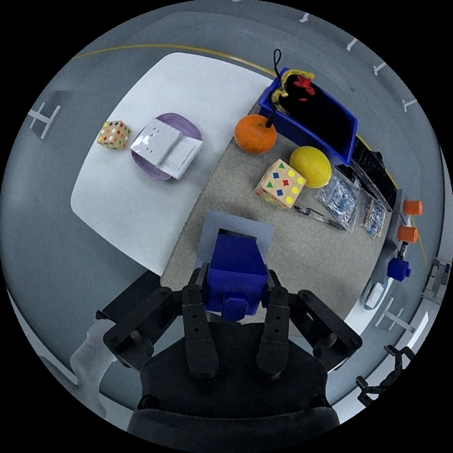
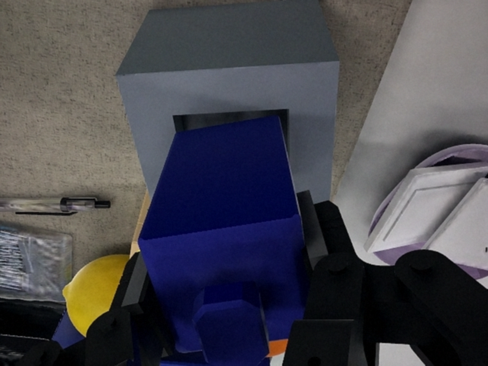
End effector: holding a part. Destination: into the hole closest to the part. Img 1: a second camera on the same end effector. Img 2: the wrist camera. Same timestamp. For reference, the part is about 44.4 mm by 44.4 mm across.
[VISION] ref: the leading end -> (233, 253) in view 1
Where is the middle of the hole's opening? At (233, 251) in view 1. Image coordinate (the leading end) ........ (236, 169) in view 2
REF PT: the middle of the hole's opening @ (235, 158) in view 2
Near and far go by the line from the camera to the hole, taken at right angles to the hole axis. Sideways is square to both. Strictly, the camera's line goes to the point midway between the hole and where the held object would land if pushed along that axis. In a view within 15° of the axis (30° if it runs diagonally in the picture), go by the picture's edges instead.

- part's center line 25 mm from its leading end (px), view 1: (233, 263)
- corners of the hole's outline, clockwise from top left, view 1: (219, 227), (257, 237), (246, 273), (209, 265)
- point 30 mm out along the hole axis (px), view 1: (236, 258)
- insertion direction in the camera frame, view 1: [-0.05, -0.09, 0.99]
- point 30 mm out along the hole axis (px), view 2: (233, 203)
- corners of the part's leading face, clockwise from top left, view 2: (174, 131), (278, 113), (292, 204), (198, 219)
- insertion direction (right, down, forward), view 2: [0.02, -0.64, 0.77]
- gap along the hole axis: 8.2 mm
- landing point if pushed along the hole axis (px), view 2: (236, 158)
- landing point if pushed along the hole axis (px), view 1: (233, 251)
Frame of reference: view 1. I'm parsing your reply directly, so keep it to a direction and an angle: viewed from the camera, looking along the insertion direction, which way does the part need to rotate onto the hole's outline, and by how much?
clockwise 6°
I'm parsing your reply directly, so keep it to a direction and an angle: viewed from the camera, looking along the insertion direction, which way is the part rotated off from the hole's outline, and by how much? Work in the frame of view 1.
counterclockwise 6°
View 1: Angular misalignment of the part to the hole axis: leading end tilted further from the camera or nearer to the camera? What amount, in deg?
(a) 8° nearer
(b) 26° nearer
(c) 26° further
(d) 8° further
a
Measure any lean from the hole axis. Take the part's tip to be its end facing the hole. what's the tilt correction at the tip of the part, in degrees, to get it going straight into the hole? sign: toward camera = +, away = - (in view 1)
-8°
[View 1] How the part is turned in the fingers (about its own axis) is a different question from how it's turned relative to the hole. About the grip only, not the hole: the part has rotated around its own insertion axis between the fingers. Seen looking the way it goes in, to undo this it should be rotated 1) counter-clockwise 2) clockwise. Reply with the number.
1
